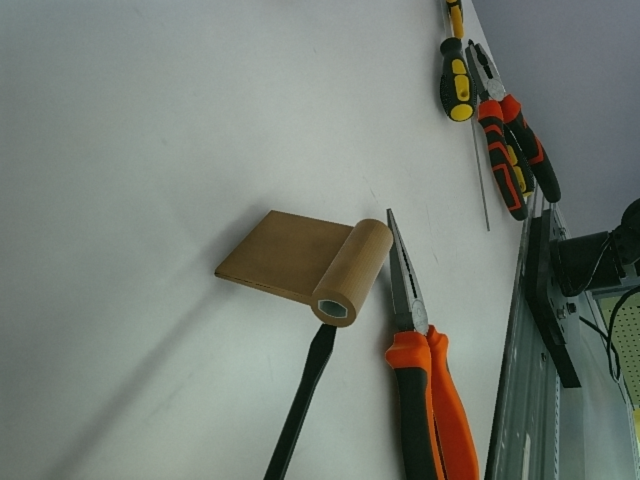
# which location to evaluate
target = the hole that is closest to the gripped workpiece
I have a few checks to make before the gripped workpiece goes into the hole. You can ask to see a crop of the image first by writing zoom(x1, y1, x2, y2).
zoom(270, 280, 400, 410)
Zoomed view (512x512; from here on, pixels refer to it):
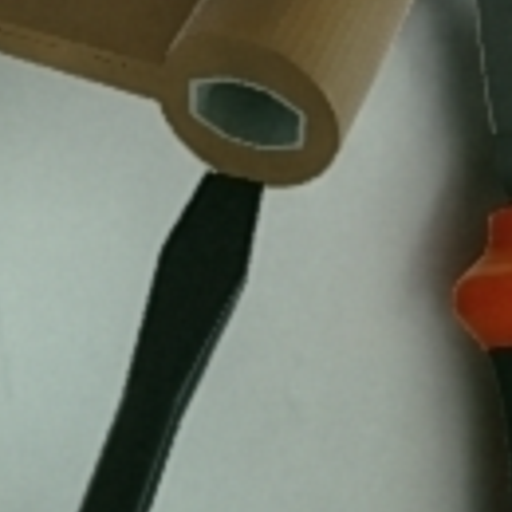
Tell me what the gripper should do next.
Swing the gripped workpiece's tail end 7 degrees left, pivoting on its leading end. Move the gripped workpiece 1.7 mm left and 1.6 mm towards the camera. Then push it straight in.
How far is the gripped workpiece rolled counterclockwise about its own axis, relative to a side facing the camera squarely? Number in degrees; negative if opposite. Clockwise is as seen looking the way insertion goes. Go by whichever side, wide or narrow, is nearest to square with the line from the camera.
12
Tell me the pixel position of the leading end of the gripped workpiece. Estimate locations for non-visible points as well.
(234, 179)
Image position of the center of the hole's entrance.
(246, 113)
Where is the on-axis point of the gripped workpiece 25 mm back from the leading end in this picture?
(137, 445)
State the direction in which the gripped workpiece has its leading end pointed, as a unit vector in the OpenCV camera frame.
[0.28, -0.59, 0.75]
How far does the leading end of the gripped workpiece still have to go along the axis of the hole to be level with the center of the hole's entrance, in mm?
5.3 mm
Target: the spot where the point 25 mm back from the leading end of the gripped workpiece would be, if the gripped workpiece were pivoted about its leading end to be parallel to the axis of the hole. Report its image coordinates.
(101, 425)
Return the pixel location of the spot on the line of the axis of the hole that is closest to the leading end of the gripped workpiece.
(222, 157)
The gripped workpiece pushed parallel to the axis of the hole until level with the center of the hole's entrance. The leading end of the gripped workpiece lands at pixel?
(258, 135)
